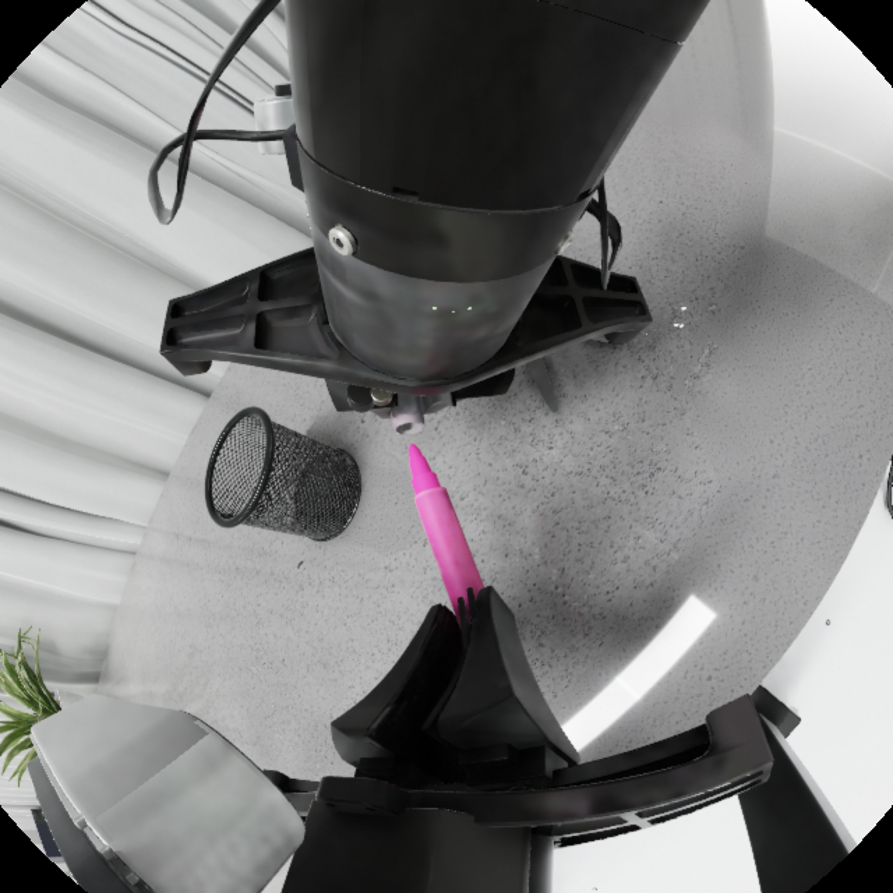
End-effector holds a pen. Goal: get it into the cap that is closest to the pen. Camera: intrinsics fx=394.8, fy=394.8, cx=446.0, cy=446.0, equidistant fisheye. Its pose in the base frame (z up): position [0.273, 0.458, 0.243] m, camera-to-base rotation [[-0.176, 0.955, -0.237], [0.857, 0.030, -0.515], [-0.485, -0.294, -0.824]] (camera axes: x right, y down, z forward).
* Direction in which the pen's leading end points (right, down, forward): [-0.34, -0.87, 0.37]
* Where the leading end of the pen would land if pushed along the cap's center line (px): (408, 425)
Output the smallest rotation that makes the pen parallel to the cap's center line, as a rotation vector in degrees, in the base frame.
[1, -4, -10]
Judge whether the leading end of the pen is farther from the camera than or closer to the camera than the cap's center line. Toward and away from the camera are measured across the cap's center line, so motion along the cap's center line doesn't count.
Closer
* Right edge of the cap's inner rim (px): (422, 427)
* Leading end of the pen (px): (411, 444)
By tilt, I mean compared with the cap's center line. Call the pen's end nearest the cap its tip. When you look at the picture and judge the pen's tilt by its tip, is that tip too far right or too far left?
The tip is too far left.
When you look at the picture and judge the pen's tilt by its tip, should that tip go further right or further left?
The tip should go further right.
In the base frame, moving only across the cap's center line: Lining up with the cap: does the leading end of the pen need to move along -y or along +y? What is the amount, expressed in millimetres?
-y, 2 mm
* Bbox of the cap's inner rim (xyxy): [396, 422, 422, 434]
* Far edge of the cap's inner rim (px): (409, 434)
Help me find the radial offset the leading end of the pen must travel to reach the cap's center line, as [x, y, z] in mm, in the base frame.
[0.6, -2.0, -3.3]
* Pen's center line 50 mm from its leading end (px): (449, 547)
